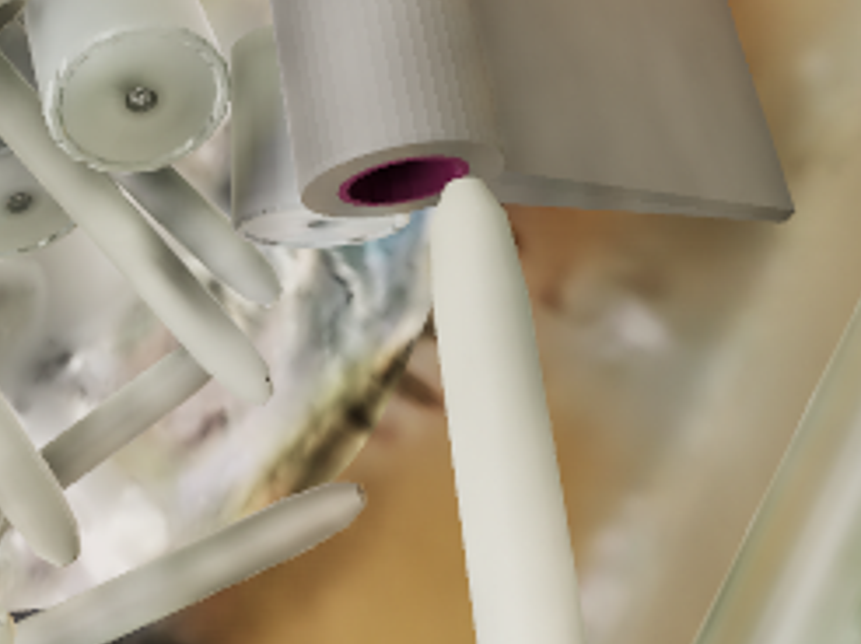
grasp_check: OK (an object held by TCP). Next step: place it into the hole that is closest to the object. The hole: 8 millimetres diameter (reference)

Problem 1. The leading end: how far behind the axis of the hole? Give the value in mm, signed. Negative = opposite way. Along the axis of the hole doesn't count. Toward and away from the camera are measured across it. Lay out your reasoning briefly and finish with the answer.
Leading end at [462, 179], hole at [404, 181]
Gap along the axis ≈ 2.7 mm
Pushed straight in, it lands at [454, 140]
Its miss has a component of 29.8 px toward the viewer
Scale that way ≈ 5.01 px/mm
Offset = 29.8 / 5.01 = 5.9 mm
Answer: -5.9
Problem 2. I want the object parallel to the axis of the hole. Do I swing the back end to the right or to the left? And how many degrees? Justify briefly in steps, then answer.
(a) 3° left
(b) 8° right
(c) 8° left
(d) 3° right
Leading end at [462, 179]
20 mm back along its center line: [511, 502]
If it were straight, that would be at [529, 501]
The difference has a component of 18.6 px to the left
At about 17.54 px/mm, that's 18.6 / 17.54 = 1.1 mm
Its back end leans asin(1.1 / 20) = 3° that way, so its leading end points to the right
Answer: d
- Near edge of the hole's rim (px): [399, 162]
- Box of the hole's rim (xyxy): [347, 159, 460, 202]
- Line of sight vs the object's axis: 68°
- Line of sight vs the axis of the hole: 71°
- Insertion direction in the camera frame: [-0.23, -0.88, 0.41]
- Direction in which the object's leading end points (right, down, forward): [-0.18, -0.86, 0.47]
